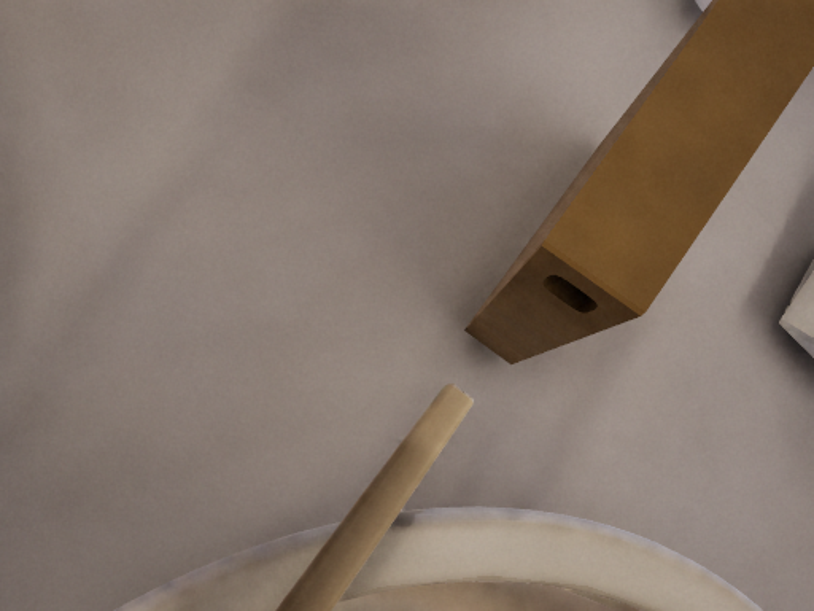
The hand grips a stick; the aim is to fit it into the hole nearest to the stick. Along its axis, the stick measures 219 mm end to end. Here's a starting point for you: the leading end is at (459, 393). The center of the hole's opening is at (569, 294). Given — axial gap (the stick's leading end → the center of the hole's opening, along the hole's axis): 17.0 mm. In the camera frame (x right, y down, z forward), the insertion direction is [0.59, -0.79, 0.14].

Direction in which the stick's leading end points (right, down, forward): [0.59, -0.76, 0.28]
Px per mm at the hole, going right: 8.8
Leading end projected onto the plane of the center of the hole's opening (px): (546, 271)
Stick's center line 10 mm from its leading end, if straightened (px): (404, 469)
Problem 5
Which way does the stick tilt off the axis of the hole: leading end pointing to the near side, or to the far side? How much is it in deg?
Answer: 8 degrees to the far side
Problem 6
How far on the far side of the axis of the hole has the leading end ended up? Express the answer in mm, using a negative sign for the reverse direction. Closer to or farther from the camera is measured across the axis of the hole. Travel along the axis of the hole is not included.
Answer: -2.5
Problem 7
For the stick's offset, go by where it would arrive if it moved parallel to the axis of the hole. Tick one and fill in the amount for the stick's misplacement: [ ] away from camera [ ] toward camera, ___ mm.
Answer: Toward camera, 2.5 mm
